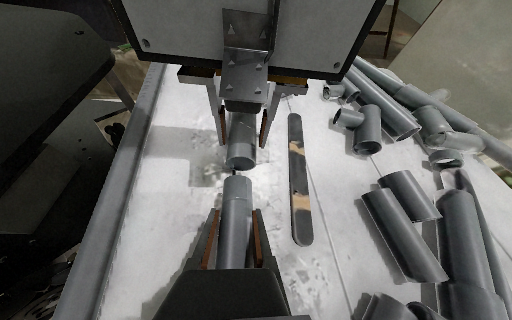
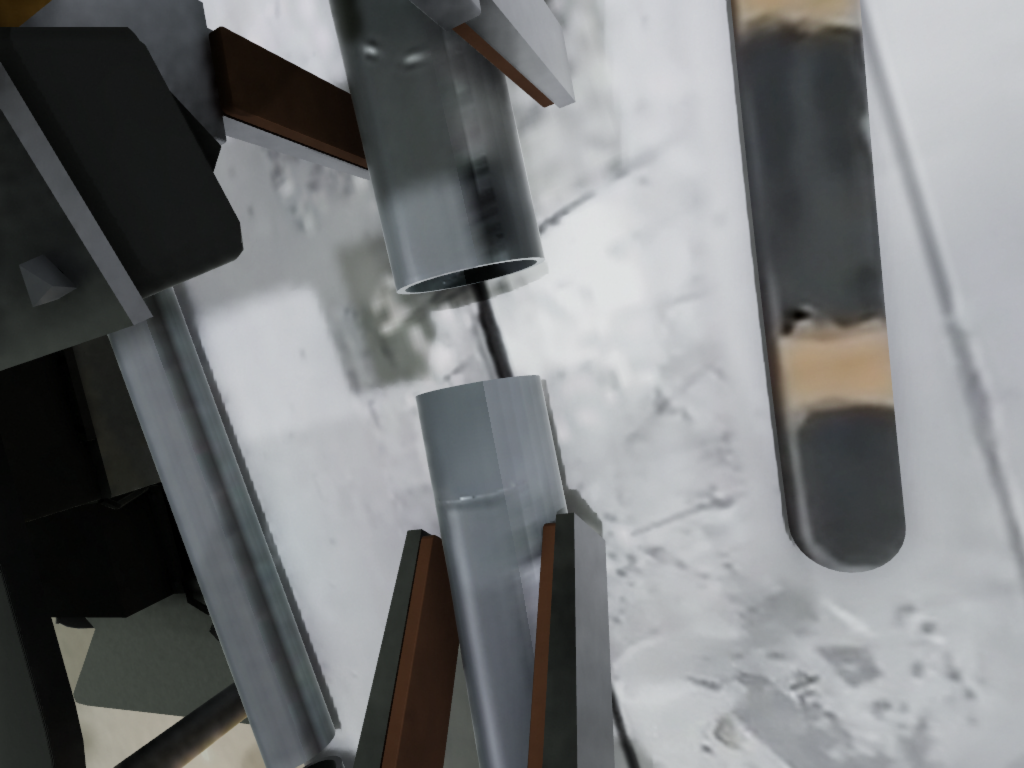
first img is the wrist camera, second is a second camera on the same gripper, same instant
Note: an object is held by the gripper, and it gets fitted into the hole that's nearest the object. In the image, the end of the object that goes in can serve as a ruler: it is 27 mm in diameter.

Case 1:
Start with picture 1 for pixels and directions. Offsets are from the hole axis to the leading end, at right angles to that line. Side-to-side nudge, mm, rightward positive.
1.8 mm

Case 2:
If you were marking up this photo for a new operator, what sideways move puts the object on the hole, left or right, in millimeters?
Right, 1.8 mm

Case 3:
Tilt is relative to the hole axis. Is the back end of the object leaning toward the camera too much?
Yes

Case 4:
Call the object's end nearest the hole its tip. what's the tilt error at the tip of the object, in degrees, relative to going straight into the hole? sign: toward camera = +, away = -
-9°

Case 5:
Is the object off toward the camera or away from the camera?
toward the camera
